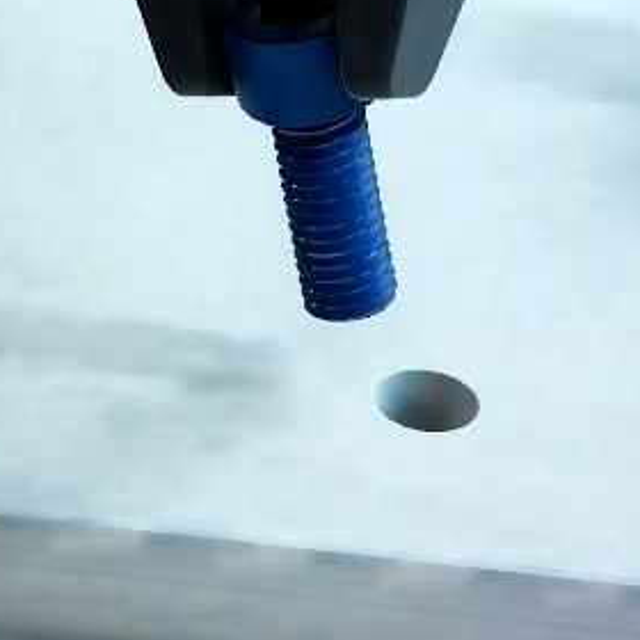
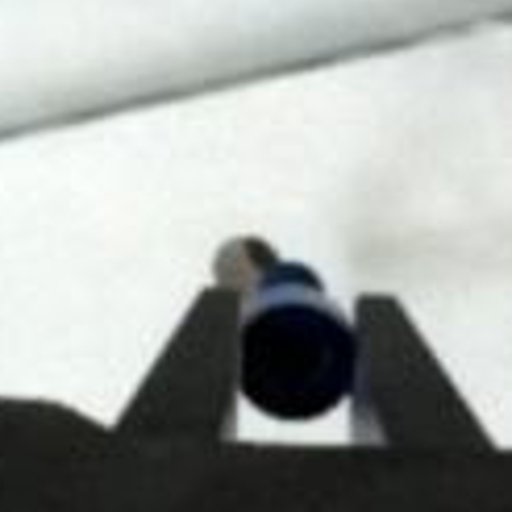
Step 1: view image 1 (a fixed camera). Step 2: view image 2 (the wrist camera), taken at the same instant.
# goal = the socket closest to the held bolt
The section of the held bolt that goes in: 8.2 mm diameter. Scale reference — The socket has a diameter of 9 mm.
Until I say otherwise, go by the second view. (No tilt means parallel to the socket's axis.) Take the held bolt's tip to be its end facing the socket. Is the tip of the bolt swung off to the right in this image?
No.
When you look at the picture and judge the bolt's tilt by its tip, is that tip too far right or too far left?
The tip is too far left.
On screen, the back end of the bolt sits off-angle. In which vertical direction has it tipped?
Up
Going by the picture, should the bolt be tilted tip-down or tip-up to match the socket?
tip-up
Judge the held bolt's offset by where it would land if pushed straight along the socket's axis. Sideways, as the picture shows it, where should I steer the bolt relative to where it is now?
Further left
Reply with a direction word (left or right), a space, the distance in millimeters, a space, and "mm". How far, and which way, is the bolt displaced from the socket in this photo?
right 7.7 mm
